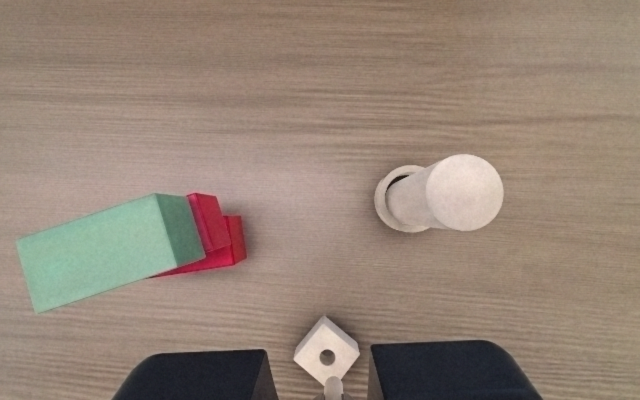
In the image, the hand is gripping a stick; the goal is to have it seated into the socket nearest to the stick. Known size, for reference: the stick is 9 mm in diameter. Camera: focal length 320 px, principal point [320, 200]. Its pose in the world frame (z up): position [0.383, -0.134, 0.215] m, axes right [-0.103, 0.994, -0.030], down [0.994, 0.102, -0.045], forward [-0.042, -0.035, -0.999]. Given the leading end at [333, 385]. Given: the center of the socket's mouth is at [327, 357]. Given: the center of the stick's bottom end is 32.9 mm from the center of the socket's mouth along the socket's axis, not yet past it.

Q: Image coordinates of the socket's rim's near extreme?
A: [327, 349]
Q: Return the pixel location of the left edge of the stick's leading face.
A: [324, 385]
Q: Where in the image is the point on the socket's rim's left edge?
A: [319, 357]
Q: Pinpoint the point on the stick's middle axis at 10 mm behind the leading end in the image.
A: [333, 393]
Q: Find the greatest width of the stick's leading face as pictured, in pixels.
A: 20
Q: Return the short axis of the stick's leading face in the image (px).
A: 18
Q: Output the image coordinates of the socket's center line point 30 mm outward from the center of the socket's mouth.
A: [327, 384]
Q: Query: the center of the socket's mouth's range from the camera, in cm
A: 21.5 cm
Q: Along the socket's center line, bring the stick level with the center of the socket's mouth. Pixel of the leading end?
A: [332, 356]
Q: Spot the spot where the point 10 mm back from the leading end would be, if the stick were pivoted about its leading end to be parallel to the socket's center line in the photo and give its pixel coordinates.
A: [333, 397]
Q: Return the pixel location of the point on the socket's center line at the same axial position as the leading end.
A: [327, 387]
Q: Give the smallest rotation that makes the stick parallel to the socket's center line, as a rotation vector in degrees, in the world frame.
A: [-1, 9, 0]
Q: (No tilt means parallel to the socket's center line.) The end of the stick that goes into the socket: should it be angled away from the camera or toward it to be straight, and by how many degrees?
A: Toward the camera, 9°
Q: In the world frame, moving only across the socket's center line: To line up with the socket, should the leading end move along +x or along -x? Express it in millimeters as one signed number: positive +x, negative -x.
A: 1.2
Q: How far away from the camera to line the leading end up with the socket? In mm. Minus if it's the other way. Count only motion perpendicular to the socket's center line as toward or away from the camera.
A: 0.9
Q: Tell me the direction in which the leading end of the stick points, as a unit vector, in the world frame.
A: [0.15, 0.03, -0.99]
